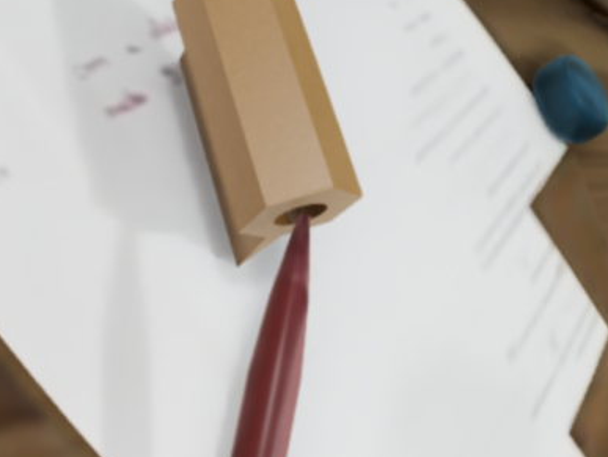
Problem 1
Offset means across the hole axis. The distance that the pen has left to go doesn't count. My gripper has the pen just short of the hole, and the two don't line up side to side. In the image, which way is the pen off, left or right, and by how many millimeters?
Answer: Right, 1 mm
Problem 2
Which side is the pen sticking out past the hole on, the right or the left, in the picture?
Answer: right
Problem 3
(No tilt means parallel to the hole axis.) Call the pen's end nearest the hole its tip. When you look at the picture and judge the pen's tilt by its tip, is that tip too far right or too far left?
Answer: The tip is too far right.
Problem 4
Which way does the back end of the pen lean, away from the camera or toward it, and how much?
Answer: Toward the camera, 5.9 degrees.
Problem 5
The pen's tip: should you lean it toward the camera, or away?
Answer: toward
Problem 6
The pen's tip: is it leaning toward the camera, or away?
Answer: away
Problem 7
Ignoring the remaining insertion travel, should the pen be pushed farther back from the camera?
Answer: Yes.
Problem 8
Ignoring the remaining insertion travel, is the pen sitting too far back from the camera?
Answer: No.
